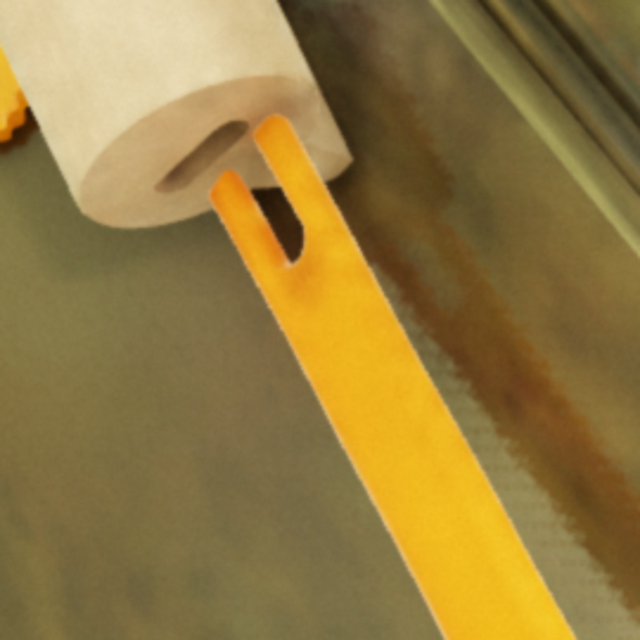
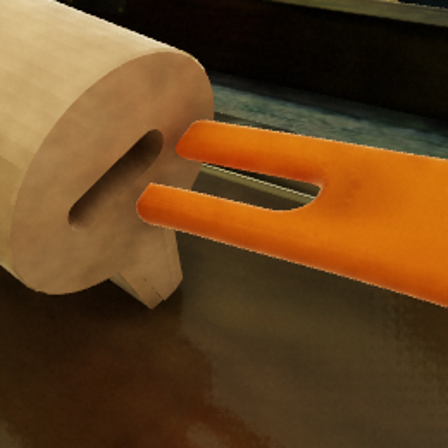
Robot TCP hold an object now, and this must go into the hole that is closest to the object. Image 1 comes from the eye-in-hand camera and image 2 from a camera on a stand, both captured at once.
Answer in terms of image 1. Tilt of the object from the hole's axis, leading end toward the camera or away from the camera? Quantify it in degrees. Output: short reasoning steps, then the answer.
If it were straight, the object would be seen about 67° from end-on
It's seen about 52° from end-on
Its rear end leans 67 - 52 = 15° toward the camera, so its leading end points away from the camera
=> 15° away

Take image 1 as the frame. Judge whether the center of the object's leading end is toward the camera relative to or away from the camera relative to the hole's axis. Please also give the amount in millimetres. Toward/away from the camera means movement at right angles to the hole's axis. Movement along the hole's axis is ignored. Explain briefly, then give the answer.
Image 1: leading end at [245, 153], hole at [202, 157]
Image 2: leading end at [165, 169], hole at [116, 181]
Let g be the gap along the axis, d the offset away from image 1's camera, and s the offset to the right in image 1
s ≈ 7.3 mm
In image 1 it looks 2.4 mm out along the axis: 0.92 g + 0.4 d - 0.01 s = 2.4
In image 2 it looks -5.9 mm across the axis (down is positive): 0.8 d - 0.6 s = -5.9
Solving: g = 3.5 mm, d = -1.9 mm
=> 1.9 mm toward
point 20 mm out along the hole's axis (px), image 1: [250, 258]
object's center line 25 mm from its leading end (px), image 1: [305, 262]
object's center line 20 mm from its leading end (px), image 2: [285, 195]
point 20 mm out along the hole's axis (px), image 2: [219, 241]
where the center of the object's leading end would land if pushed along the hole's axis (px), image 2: [148, 160]
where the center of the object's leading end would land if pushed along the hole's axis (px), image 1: [236, 135]
